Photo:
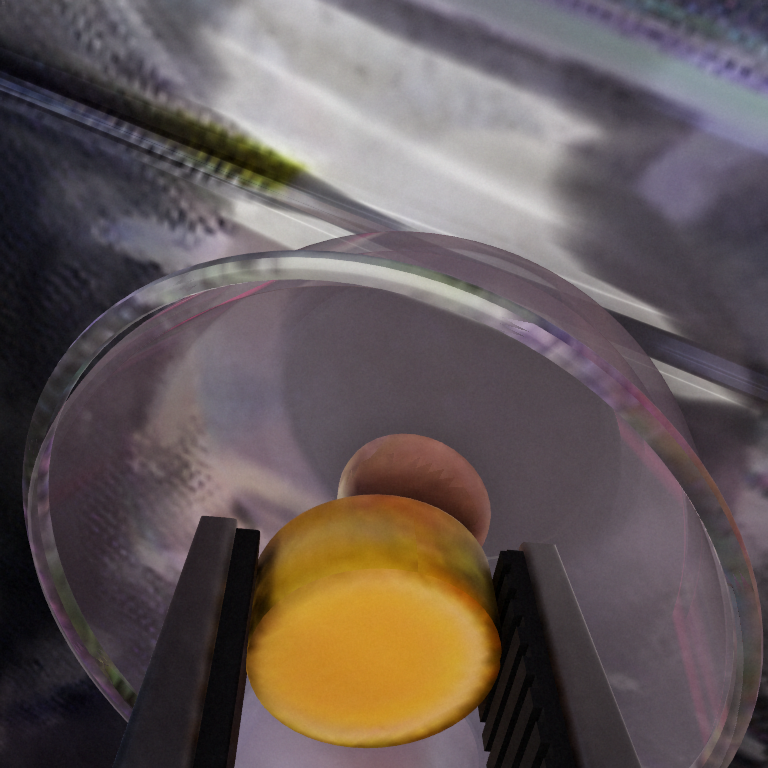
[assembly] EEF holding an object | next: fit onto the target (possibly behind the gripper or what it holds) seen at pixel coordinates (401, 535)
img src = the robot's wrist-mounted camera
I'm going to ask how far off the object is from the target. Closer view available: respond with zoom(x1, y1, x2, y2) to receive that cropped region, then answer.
zoom(130, 360, 500, 730)
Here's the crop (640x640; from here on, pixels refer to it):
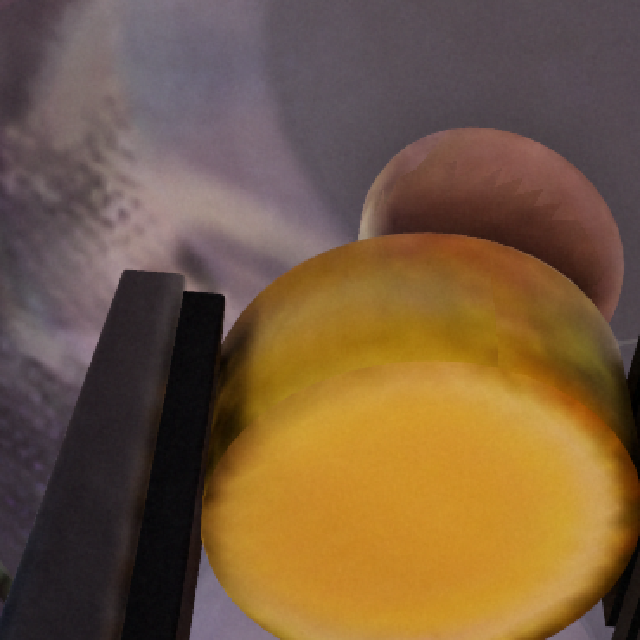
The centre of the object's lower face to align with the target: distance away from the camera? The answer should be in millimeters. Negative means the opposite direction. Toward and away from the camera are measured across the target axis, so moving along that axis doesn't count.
+0.2
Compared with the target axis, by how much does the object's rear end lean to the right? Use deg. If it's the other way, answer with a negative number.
+18
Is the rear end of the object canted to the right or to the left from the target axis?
Right
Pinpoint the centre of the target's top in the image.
[468, 303]
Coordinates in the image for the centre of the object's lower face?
[417, 388]
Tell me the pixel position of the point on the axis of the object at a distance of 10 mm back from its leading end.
[418, 482]
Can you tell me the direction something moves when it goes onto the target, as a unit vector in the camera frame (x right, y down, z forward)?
[0.30, -0.44, 0.84]
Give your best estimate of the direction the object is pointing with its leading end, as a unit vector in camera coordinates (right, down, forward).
[-0.02, -0.48, 0.88]
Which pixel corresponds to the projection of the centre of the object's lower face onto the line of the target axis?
[426, 394]
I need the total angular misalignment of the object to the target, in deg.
18 degrees
